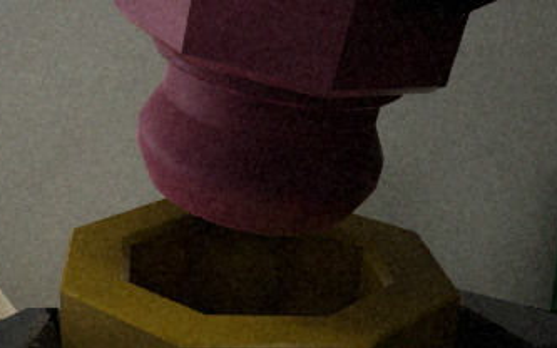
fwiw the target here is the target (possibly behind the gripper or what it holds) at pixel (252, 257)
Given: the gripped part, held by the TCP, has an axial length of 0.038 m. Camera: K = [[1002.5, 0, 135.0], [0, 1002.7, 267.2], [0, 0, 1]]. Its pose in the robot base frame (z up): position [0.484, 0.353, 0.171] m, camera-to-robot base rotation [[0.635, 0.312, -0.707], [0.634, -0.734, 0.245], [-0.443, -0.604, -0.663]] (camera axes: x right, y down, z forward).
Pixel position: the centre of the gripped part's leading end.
[248, 186]

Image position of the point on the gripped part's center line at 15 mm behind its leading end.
[286, 26]

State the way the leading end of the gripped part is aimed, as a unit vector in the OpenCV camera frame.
[-0.15, 0.85, 0.50]

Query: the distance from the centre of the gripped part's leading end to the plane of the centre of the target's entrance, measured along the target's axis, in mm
7.1 mm

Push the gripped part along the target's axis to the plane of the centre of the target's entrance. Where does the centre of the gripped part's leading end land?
[244, 258]

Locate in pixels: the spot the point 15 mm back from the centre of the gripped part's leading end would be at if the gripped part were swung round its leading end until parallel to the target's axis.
[257, 19]

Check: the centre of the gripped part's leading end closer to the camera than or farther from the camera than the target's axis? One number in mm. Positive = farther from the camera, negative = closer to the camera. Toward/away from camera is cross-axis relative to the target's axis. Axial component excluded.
-0.2

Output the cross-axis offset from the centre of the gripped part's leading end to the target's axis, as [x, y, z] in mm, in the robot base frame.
[0.4, 0.6, -0.4]

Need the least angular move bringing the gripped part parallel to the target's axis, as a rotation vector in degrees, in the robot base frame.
[2, -9, 6]

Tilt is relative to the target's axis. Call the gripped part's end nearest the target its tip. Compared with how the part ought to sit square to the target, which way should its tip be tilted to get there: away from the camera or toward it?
Toward it

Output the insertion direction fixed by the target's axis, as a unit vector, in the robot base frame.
[0.00, -0.58, -0.81]

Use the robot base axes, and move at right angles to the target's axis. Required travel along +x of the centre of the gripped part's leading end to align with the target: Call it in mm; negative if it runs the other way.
0.4
